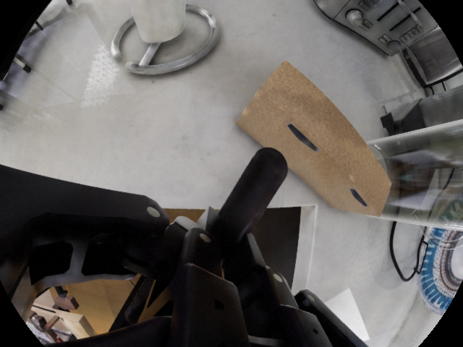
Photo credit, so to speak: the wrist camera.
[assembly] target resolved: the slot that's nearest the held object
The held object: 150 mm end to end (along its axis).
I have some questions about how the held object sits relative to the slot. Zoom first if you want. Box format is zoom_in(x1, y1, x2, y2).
zoom_in(170, 60, 390, 280)
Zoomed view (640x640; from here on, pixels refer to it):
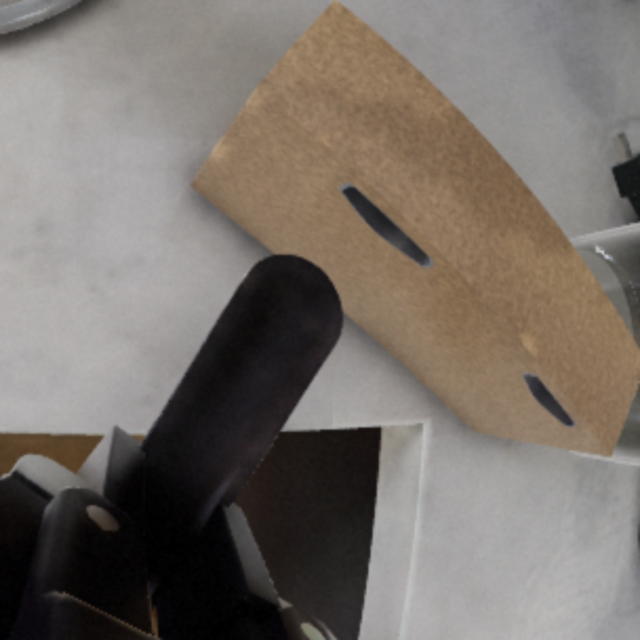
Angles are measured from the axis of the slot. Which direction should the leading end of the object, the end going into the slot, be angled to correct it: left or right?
right
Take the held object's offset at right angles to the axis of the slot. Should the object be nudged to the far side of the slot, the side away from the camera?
Yes
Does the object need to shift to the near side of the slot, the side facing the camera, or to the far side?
far
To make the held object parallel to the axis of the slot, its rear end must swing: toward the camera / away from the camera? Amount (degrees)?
away, 6°
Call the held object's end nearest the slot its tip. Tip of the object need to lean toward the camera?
Yes
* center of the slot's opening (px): [385, 228]
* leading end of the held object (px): [316, 268]
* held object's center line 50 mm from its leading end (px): [193, 464]
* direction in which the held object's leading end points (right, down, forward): [0.55, -0.80, 0.24]
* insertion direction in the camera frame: [0.58, -0.80, 0.14]
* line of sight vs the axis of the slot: 60°
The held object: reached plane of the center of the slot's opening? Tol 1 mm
no
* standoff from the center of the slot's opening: 21.3 mm
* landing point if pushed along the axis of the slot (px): [360, 199]
